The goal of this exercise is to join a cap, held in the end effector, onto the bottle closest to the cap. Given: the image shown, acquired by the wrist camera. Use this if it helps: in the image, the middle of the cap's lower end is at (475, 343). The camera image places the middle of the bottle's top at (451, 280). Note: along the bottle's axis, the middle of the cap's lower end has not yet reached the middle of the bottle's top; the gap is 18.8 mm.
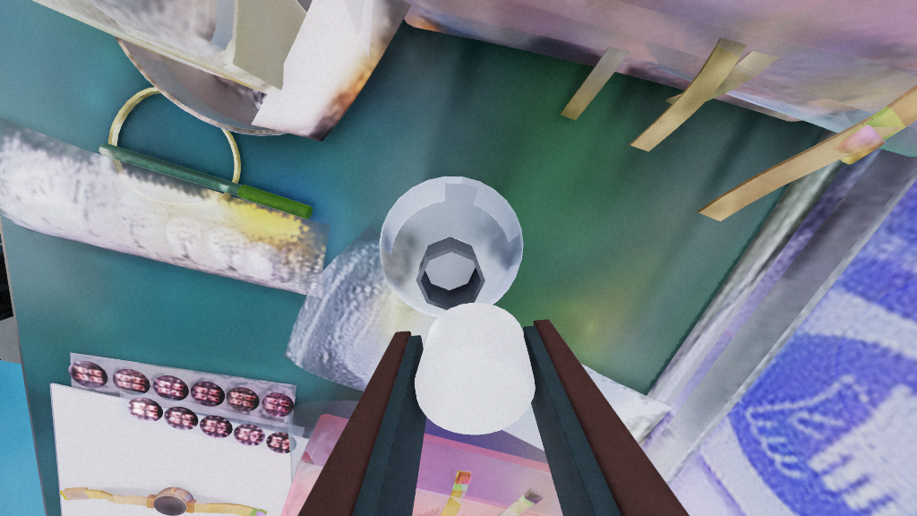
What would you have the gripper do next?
Tilt the cap's rear end 5° to the right and 5° toward the viewer, pivoting on its leading end. Move the cap 5 mm to the left and 13 mm toward the viewer. Then slide it straight on.
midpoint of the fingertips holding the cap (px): (474, 362)
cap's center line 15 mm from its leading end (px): (477, 387)
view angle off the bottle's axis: 23°
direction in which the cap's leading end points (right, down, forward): [0.02, -0.41, 0.91]
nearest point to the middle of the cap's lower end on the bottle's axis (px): (453, 307)
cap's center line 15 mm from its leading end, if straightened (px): (483, 382)
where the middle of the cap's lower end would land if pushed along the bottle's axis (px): (469, 310)
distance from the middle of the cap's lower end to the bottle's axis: 13 mm
